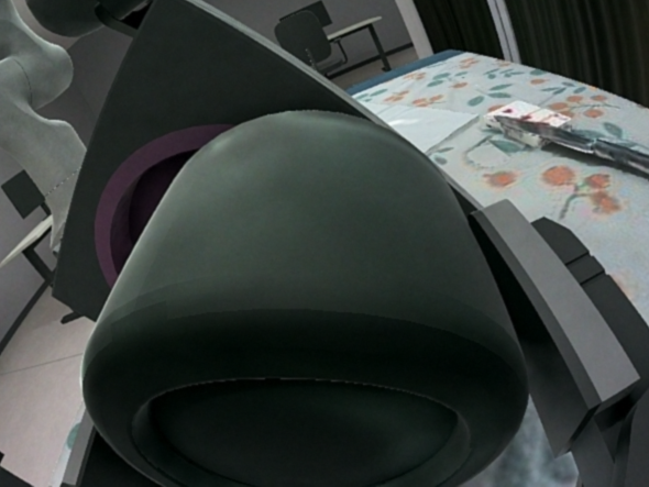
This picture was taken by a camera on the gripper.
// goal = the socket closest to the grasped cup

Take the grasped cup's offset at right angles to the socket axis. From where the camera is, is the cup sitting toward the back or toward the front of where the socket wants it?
front

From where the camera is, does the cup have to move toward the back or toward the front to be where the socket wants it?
back

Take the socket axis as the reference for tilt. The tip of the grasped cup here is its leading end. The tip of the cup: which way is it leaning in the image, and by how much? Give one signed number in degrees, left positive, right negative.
-3.1°

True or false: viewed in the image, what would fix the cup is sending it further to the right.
False

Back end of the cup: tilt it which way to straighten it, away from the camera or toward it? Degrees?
Away from the camera, 3.2°

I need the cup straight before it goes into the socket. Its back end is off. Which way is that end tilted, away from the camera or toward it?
Toward the camera.
